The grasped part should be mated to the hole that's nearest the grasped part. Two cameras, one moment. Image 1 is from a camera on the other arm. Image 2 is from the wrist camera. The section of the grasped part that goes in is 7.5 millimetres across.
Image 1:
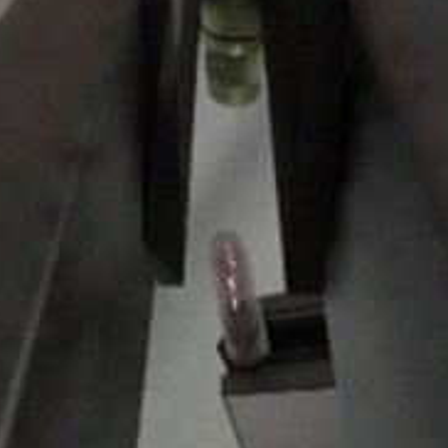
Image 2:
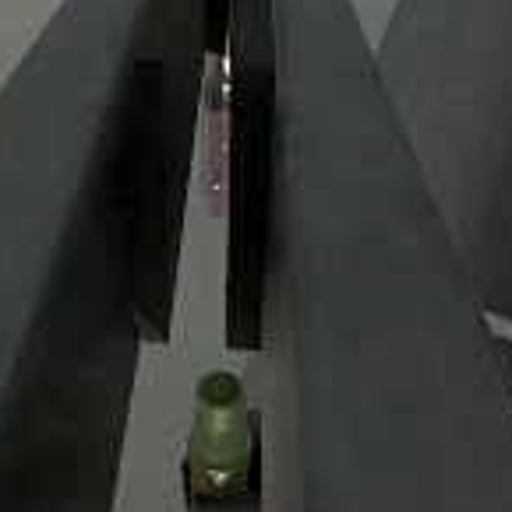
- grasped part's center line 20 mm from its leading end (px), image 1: (241, 320)
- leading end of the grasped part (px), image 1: (225, 242)
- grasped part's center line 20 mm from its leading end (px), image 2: (224, 100)
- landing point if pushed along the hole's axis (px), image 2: (220, 381)
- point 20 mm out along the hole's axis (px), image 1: (234, 188)
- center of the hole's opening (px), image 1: (234, 91)
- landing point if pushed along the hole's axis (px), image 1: (224, 91)
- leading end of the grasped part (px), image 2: (222, 207)
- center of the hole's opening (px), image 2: (220, 389)
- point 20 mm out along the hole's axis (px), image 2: (221, 282)

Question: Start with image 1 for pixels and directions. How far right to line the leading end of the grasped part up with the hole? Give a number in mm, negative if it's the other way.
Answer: 2

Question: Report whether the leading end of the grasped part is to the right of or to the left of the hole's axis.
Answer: left

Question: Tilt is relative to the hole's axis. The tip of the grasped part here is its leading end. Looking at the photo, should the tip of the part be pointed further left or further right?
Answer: It should be pointed further right.

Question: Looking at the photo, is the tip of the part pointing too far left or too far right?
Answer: It's pointing too far left.

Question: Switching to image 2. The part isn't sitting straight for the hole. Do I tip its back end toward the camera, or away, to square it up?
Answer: Away

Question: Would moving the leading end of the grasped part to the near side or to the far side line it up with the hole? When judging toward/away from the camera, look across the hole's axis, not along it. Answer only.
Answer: near side

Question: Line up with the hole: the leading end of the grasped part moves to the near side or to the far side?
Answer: near side
